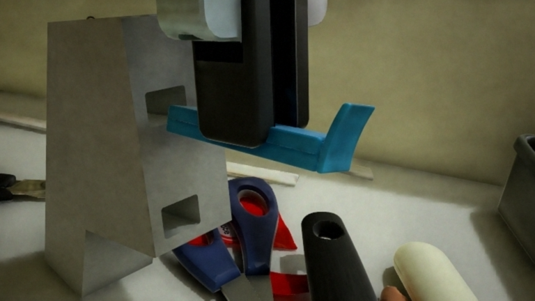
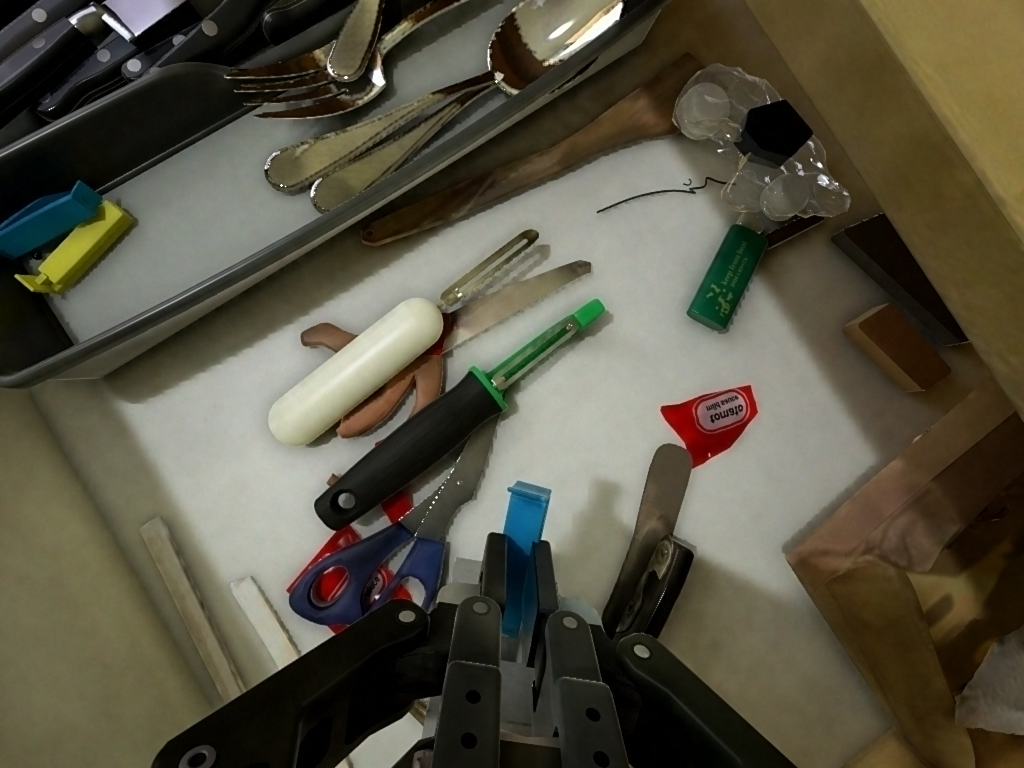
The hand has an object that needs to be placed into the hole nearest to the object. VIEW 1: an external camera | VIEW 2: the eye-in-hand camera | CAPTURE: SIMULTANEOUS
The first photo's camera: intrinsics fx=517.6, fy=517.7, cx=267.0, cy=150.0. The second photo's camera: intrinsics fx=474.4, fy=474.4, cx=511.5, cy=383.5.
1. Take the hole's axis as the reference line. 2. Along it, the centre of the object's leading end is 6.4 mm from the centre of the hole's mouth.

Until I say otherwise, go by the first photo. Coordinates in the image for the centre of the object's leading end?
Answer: x=183, y=118

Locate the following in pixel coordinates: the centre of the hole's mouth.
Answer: x=167, y=105

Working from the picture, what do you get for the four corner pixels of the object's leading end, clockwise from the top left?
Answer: x=167, y=104, x=200, y=106, x=197, y=132, x=164, y=131

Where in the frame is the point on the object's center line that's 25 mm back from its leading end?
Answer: x=242, y=132

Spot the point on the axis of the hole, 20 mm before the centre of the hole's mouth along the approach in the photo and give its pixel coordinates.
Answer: x=211, y=110

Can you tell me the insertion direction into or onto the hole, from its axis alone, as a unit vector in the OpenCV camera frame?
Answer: [-0.76, -0.12, 0.64]

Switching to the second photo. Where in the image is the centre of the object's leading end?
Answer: x=503, y=626

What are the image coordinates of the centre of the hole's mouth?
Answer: x=501, y=647

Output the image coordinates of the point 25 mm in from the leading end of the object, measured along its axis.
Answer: x=515, y=568

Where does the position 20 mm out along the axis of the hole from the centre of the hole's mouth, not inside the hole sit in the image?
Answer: x=510, y=604

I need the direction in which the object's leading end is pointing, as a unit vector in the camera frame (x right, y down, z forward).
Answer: [-0.18, 0.96, 0.22]

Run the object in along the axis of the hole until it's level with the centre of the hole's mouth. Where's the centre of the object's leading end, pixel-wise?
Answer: x=500, y=639

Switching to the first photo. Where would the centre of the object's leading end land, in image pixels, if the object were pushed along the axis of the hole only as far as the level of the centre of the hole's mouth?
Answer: x=169, y=117

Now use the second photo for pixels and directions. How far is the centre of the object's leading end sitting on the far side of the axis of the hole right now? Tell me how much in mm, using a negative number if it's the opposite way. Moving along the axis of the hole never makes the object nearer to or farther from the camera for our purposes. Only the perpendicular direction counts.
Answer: 3.5

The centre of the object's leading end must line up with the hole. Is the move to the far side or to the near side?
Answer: Near side

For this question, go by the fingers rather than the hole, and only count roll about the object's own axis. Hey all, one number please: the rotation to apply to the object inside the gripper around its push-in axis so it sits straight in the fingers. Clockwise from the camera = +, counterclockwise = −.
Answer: -14°

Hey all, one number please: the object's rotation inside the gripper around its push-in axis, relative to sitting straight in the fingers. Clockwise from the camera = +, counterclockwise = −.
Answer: 14°

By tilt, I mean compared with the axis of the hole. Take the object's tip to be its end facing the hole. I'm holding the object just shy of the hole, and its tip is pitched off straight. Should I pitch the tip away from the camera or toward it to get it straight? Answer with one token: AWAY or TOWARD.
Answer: AWAY

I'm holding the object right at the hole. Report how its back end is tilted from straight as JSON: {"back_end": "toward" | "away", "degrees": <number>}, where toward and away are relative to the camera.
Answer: {"back_end": "away", "degrees": 4}

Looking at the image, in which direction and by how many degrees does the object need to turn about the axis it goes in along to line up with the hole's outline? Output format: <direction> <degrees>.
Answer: counterclockwise 14

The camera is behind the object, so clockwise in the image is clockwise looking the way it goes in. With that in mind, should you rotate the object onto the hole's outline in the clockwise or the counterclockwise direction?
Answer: Rotate it in the counterclockwise direction.

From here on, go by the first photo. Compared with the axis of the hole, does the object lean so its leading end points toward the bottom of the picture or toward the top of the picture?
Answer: Up

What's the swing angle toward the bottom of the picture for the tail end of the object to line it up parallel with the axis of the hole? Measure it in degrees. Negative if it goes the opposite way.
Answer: -4

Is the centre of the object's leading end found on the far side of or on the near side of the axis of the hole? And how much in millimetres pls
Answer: 1.4 mm to the far side
